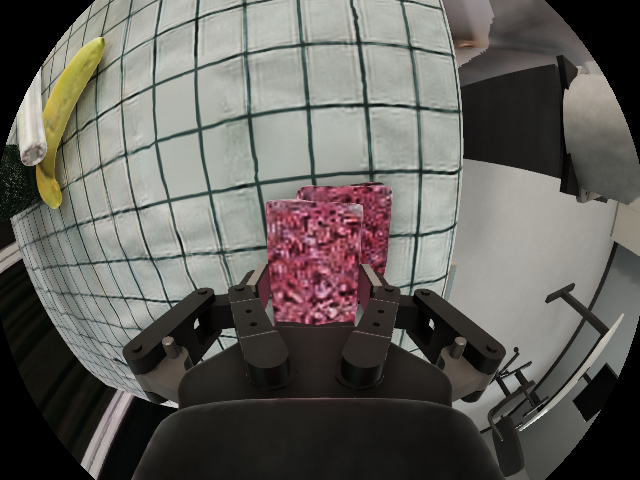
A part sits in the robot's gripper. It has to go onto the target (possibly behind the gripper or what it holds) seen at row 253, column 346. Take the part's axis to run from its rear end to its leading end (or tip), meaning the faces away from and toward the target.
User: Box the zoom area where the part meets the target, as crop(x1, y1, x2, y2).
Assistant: crop(190, 90, 480, 380)
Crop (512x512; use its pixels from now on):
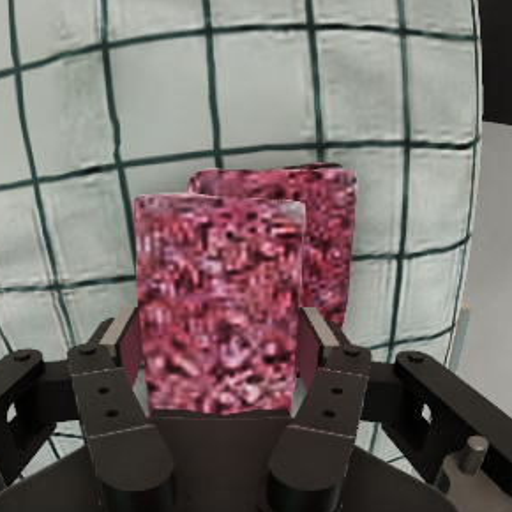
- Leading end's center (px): (219, 323)
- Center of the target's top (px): (276, 288)
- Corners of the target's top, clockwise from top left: (192, 170), (360, 170), (337, 376), (204, 384)
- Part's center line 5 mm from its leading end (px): (219, 328)
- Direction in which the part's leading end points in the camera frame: [-0.03, -0.25, 0.97]
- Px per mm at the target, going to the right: 2.5
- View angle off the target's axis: 27°
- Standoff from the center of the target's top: 7.5 mm
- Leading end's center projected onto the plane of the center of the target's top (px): (218, 313)
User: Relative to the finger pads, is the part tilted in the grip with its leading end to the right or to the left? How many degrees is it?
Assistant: Hard to tell from this view: probably between 19° left and 10° right. A closer look or another angle would help.
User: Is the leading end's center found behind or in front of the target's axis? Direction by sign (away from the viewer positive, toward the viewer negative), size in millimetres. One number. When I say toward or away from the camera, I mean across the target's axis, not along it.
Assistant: 7.1
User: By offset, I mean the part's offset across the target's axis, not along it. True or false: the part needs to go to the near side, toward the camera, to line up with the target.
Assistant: True
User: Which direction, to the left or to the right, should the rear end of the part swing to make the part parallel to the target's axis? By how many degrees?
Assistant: Left, 1°
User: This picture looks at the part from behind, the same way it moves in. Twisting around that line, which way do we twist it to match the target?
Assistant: Counterclockwise.
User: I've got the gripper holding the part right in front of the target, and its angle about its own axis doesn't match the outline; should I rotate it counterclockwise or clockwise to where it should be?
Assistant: Rotate it 2° counterclockwise.
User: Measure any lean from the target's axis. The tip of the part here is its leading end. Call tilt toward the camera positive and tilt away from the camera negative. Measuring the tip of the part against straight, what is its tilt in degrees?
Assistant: -8°
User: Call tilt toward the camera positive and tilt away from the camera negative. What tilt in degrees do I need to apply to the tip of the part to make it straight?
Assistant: +8°
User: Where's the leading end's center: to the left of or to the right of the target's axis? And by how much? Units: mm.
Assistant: Left, 24.1 mm
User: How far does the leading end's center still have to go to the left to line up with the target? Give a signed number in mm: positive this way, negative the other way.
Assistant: -24.1
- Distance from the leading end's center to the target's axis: 25.1 mm
